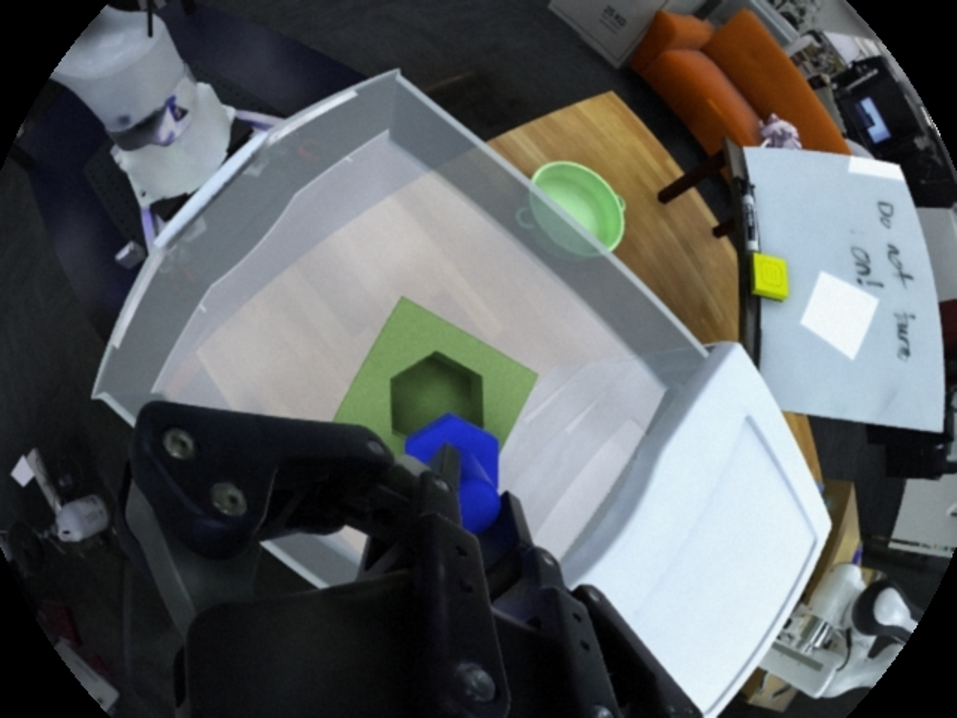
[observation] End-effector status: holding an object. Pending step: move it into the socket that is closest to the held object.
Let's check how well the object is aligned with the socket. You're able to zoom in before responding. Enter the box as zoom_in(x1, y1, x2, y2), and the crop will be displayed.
zoom_in(330, 310, 650, 630)
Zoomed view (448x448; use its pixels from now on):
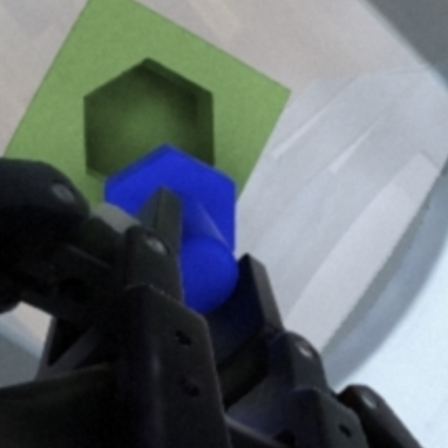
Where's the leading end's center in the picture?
(167, 211)
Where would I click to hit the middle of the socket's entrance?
(150, 133)
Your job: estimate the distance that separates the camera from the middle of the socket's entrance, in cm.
17.8 cm
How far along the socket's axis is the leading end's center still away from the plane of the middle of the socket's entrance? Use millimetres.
Can't tell exactly from nearly end-on: roughly 0 to 12 mm. A side view would help.
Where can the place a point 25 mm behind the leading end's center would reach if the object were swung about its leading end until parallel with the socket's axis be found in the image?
(181, 227)
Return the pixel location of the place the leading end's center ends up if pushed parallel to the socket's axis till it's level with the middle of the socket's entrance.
(165, 208)
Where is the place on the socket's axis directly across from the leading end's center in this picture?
(151, 133)
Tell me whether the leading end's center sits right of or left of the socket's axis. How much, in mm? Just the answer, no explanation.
5.3 mm right
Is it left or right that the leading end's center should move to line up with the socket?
left
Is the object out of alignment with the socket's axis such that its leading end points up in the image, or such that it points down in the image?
up
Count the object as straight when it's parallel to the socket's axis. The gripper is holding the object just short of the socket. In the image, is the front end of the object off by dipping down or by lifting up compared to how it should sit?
up
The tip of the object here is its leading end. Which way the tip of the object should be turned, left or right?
It should be turned to the left.
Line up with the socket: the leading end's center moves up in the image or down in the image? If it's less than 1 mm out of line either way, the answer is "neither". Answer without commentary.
up
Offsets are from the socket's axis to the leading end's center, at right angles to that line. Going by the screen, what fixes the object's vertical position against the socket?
Bring it higher
